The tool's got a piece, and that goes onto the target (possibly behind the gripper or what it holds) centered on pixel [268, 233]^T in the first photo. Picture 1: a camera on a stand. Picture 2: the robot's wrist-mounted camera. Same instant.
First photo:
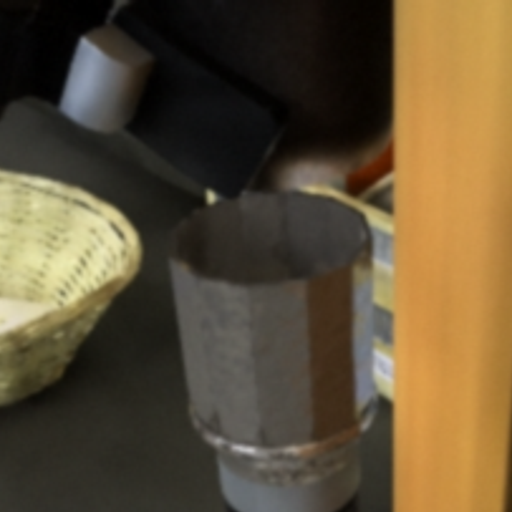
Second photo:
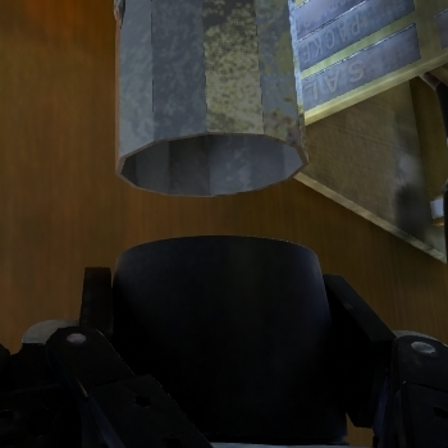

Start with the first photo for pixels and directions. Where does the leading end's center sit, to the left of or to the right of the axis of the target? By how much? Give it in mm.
right, 4.3 mm
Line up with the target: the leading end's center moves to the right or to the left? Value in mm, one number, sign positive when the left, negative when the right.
4.3
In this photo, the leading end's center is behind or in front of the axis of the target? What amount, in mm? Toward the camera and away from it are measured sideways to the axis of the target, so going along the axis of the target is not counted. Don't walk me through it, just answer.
in front, 1.0 mm
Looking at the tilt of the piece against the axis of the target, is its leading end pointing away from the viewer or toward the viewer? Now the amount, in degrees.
away, 1°
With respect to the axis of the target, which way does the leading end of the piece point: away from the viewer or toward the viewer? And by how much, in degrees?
away, 1°
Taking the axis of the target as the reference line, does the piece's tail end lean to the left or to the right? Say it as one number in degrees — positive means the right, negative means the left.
-1
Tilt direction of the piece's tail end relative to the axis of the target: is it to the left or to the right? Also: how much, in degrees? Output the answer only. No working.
left, 1°
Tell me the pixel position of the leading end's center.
(280, 143)
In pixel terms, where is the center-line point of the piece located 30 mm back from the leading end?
(268, 10)
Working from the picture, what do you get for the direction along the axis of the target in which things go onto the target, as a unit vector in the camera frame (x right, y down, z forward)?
[0.07, 0.82, 0.56]
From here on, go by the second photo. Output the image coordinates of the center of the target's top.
(209, 169)
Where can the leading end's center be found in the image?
(214, 259)
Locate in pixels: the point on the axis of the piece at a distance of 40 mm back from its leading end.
(219, 421)
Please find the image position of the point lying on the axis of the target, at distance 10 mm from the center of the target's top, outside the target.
(211, 206)
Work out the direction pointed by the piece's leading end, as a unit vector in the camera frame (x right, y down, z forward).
[0.03, -0.95, 0.30]
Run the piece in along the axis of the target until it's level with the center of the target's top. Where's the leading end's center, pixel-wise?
(209, 175)
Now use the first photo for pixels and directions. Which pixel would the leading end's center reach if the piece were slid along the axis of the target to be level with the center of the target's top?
(286, 234)
